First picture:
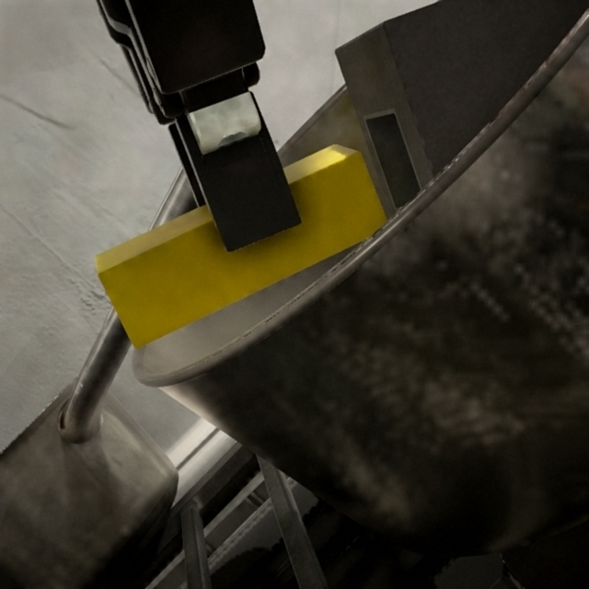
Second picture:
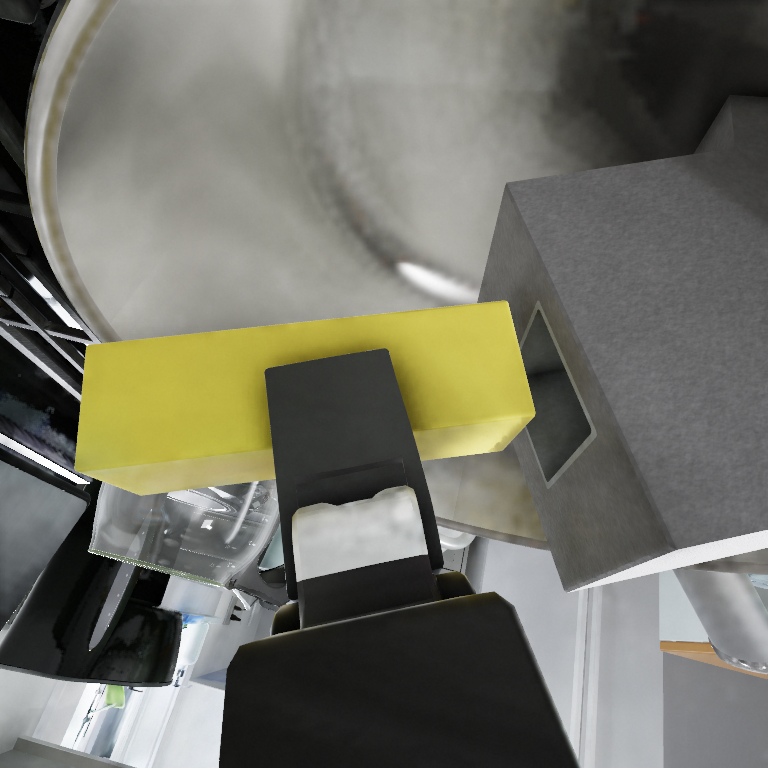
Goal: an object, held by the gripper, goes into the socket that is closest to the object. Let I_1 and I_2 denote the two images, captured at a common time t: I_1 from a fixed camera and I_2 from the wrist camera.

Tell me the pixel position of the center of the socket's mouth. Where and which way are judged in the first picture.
(395, 163)
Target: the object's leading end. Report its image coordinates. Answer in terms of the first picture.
(362, 184)
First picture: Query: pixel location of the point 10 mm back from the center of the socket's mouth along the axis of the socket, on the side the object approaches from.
(363, 176)
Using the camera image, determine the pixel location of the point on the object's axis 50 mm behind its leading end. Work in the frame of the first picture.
(209, 256)
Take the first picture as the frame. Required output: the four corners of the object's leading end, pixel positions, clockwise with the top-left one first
(335, 143), (360, 150), (390, 227), (363, 214)
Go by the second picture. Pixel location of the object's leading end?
(505, 380)
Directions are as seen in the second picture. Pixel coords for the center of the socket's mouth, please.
(543, 400)
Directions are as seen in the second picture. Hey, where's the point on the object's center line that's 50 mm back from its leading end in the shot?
(266, 408)
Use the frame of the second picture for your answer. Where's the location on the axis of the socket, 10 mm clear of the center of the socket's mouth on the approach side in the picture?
(499, 408)
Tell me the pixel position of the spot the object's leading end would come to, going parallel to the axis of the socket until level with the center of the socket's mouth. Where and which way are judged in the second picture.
(548, 372)
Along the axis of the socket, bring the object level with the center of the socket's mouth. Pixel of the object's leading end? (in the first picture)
(390, 173)
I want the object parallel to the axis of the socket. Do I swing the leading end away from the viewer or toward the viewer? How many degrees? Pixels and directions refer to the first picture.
away, 0.9°
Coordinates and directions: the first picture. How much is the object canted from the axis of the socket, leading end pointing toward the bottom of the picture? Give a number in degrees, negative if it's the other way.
-4.0
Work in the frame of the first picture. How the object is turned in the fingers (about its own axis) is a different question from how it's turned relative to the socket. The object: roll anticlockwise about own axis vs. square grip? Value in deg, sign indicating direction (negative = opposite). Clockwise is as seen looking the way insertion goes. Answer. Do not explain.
-6.8
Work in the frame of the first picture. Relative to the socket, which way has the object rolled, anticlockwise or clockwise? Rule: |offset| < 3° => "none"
clockwise
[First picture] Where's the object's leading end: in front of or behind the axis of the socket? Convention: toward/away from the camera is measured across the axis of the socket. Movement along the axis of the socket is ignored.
behind
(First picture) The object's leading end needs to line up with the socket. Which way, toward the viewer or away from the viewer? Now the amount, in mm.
toward, 7.9 mm
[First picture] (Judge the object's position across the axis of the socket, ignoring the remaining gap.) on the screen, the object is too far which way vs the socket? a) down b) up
a
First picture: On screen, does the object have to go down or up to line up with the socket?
Up
